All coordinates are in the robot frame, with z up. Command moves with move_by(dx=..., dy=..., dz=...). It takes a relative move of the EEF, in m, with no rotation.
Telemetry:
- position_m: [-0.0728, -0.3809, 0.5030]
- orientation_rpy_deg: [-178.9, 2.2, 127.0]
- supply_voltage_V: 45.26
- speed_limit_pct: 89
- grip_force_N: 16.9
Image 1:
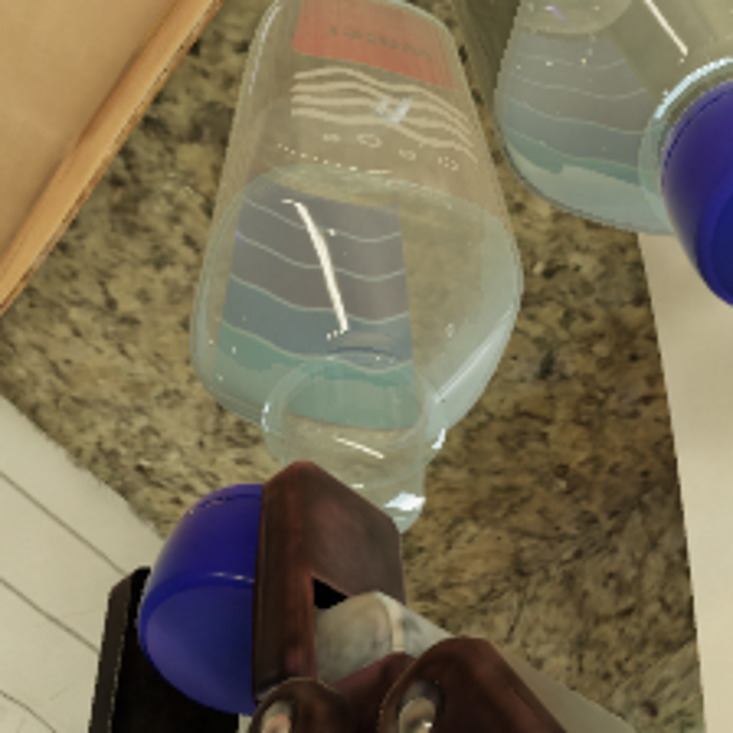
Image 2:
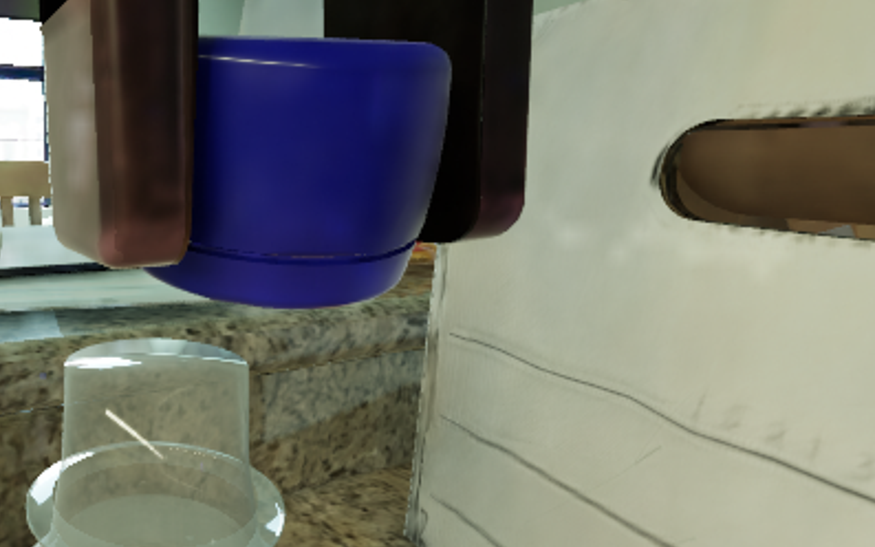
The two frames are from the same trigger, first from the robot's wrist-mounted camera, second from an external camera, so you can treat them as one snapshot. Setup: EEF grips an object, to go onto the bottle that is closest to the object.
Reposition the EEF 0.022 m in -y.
move_by(dx=0.0000, dy=-0.0220, dz=0.0000)

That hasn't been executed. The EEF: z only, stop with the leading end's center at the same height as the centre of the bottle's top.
move_by(dx=0.0000, dy=0.0000, dz=-0.0145)
